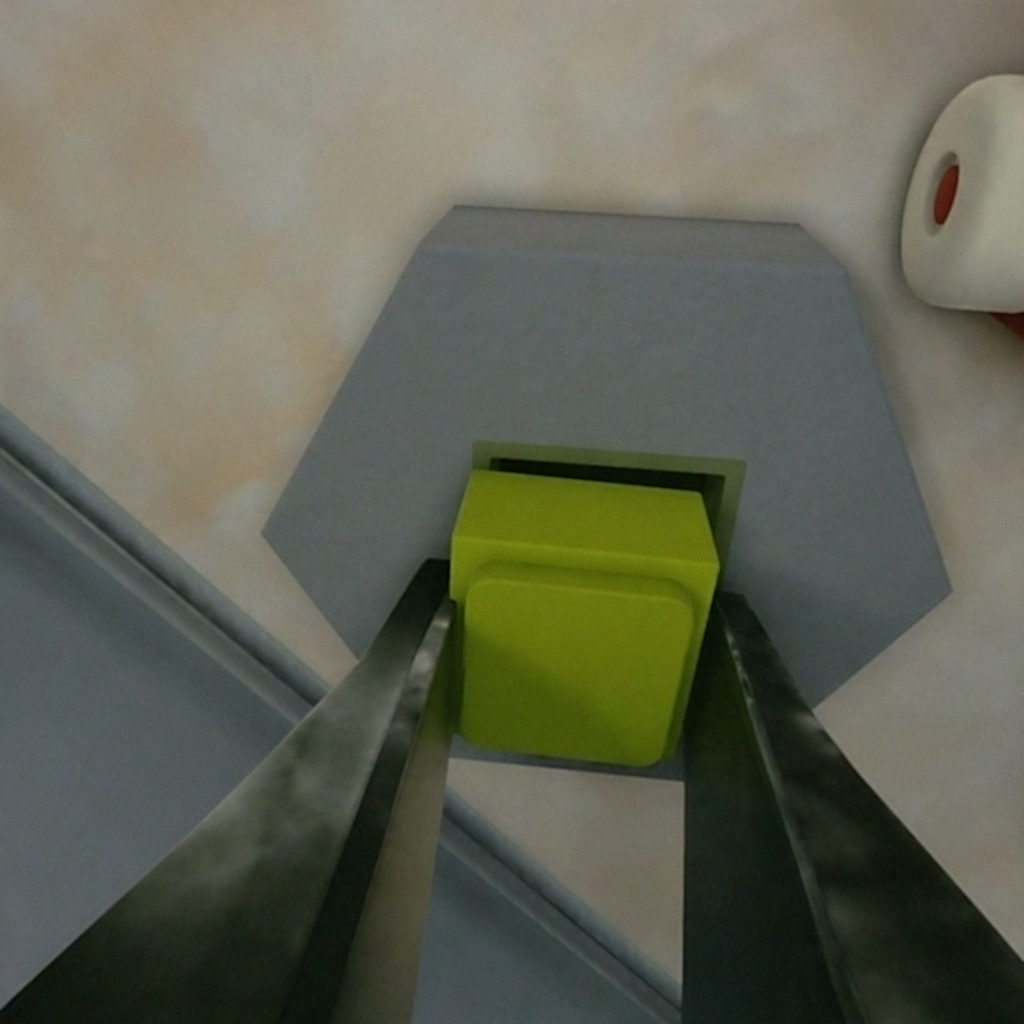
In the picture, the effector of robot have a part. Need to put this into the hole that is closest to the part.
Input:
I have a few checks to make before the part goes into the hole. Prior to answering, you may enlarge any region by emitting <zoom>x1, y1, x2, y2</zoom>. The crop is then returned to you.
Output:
<zoom>410, 360, 880, 830</zoom>
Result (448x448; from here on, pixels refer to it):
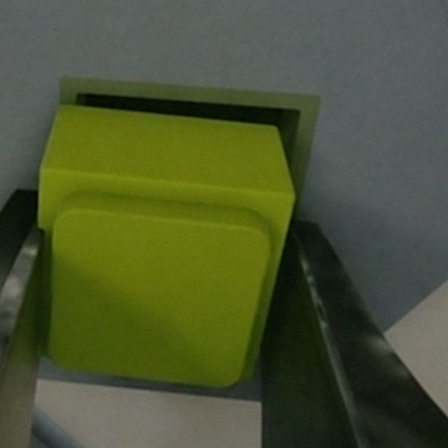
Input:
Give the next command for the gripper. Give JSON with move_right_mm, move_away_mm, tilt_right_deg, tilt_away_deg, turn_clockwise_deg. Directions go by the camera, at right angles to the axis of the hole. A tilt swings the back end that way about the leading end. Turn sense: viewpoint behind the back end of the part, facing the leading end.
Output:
{"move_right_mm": 3.2, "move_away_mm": -1.6, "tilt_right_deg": -1, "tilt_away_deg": 2, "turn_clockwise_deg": -2}
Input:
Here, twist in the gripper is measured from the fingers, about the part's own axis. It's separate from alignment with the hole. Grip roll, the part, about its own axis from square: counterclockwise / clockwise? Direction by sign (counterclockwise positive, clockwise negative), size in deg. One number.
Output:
-0.7
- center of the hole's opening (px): [177, 194]
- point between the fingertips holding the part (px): [148, 280]
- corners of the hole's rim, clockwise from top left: [75, 92], [301, 109], [268, 284], [71, 266]
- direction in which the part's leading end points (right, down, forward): [0.09, -0.47, 0.88]
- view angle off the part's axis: 32.8°
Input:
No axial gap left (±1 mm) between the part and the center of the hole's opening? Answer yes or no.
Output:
yes
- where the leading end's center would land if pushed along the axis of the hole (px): [156, 201]
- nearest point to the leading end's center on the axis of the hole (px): [177, 197]
